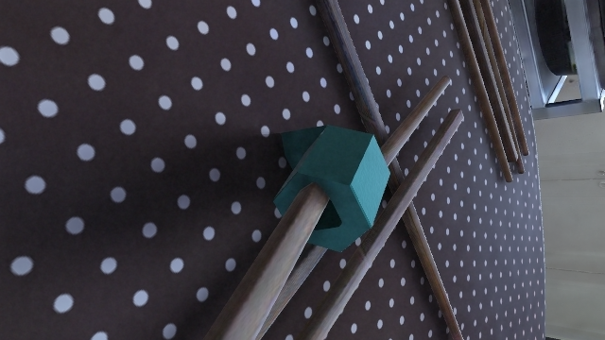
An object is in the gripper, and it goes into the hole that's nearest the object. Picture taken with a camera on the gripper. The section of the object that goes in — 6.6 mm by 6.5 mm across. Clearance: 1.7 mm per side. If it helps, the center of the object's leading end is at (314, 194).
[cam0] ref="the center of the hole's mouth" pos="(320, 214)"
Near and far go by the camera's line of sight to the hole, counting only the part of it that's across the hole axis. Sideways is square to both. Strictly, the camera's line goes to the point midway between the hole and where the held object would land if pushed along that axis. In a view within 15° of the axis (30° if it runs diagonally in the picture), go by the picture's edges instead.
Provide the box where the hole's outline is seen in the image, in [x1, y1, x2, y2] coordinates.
[296, 196, 344, 231]
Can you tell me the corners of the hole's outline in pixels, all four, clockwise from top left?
(296, 202), (329, 196), (344, 226), (312, 231)
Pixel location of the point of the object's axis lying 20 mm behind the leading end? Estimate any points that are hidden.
(286, 242)
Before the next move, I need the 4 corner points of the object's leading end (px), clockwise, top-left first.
(298, 190), (316, 179), (331, 198), (313, 208)
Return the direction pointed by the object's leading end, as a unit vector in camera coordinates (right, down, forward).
[0.33, -0.48, 0.81]
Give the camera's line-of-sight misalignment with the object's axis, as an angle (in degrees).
37
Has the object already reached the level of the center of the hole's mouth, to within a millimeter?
yes
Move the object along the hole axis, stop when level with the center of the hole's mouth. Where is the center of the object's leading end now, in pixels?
(315, 193)
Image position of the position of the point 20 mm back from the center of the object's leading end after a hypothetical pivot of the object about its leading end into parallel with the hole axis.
(285, 247)
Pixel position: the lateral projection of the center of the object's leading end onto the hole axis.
(319, 215)
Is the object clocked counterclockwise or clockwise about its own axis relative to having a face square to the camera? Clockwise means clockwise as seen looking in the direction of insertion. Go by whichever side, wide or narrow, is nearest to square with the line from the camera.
clockwise
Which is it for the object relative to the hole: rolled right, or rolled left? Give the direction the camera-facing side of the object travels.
left
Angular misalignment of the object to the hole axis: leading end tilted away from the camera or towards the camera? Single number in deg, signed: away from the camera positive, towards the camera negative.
+4
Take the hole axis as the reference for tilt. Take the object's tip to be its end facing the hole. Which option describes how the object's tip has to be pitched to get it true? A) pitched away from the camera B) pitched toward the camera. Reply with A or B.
B
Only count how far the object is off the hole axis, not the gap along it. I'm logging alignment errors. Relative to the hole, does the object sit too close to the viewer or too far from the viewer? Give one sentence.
It sits too close to the viewer.
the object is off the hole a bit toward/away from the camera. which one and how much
toward, 6 mm
